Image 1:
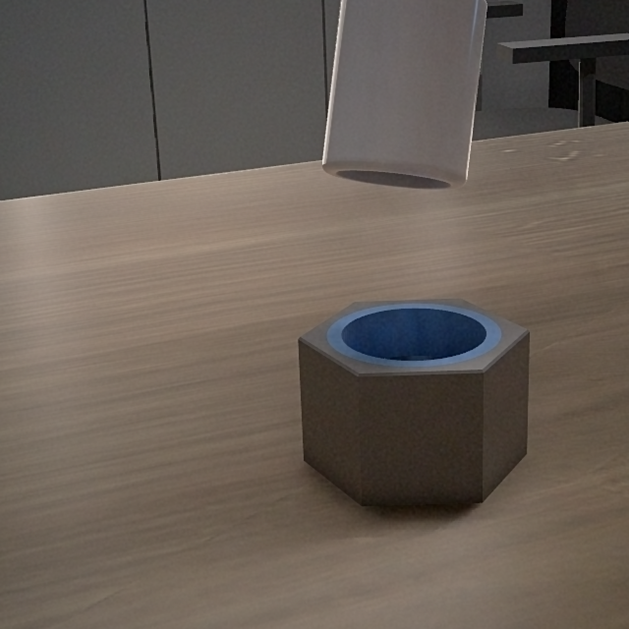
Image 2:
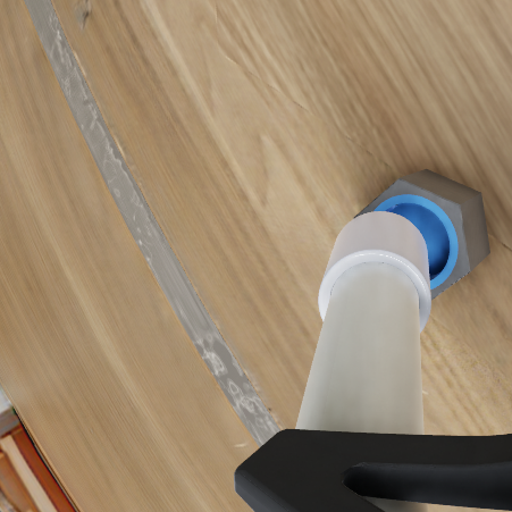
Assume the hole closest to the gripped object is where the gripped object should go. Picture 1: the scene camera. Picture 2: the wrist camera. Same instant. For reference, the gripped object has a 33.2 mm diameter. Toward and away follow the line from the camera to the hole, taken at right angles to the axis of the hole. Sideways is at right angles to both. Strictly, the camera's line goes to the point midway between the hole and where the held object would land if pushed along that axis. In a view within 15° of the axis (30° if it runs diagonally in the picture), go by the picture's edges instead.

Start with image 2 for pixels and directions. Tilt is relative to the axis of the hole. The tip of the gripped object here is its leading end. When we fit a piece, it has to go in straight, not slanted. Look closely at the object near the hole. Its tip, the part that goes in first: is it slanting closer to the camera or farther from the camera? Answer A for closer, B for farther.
B
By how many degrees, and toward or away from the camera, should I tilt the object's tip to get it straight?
15.4 degrees, toward the camera.
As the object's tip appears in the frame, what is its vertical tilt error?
Tip tilted up
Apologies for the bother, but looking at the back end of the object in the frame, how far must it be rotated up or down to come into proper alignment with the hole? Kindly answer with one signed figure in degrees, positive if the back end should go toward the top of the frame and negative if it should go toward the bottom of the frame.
+15.7°
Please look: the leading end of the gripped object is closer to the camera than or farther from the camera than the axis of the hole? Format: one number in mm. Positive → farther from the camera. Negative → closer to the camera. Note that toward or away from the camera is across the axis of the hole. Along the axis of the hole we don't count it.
-5.1
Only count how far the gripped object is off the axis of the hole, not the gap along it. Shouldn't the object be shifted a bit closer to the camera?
No
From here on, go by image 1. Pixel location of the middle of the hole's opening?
(413, 333)
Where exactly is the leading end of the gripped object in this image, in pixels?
(393, 179)
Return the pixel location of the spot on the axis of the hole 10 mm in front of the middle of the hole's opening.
(413, 293)
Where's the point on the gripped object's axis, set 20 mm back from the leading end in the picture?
(403, 92)
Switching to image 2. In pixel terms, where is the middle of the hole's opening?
(409, 244)
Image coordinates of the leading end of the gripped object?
(380, 255)
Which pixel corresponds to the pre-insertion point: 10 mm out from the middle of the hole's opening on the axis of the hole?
(400, 250)
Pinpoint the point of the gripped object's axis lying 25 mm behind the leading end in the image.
(377, 282)
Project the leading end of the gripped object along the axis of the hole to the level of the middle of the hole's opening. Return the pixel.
(416, 233)
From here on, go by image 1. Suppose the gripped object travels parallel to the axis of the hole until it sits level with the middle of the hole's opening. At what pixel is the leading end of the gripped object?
(395, 327)
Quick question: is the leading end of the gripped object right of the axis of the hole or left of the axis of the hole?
left
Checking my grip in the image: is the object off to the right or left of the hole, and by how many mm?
Left, 4.2 mm
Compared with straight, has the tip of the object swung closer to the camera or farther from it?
closer
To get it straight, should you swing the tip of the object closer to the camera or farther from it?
farther
